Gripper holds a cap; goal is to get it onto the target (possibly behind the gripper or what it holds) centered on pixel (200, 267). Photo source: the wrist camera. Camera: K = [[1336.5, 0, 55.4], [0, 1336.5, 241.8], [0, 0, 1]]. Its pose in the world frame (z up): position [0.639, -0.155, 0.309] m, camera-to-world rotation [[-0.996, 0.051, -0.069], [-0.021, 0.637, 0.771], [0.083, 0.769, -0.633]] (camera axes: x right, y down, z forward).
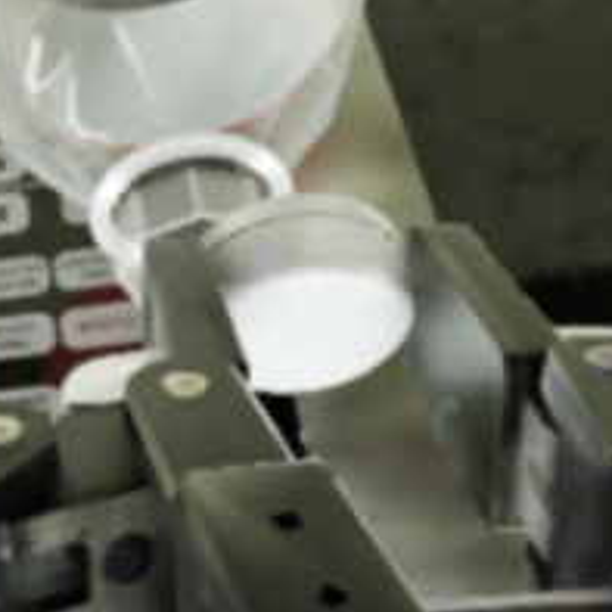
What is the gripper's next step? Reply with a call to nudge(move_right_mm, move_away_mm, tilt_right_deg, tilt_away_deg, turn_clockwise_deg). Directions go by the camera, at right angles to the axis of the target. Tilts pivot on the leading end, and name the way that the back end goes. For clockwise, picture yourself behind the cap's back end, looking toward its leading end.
nudge(-11.7, 3.1, 1, 1, 0)
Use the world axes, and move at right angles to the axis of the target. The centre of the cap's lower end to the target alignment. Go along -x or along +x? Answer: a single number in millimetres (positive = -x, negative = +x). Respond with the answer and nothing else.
-10.5
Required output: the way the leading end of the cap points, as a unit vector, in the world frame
[-0.02, 0.01, -1.00]
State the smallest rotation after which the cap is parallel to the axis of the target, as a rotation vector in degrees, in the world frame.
[0, -1, 0]
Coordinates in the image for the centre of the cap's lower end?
(290, 262)
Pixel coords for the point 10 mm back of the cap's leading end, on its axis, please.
(304, 324)
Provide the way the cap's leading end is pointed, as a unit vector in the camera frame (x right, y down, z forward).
[-0.06, -0.77, 0.64]
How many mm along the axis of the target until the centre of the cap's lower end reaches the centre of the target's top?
4.7 mm
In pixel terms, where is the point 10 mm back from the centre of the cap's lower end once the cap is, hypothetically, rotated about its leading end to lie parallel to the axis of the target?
(306, 325)
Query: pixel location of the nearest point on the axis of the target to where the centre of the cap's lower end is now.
(205, 295)
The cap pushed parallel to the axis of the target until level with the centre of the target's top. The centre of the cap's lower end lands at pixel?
(283, 234)
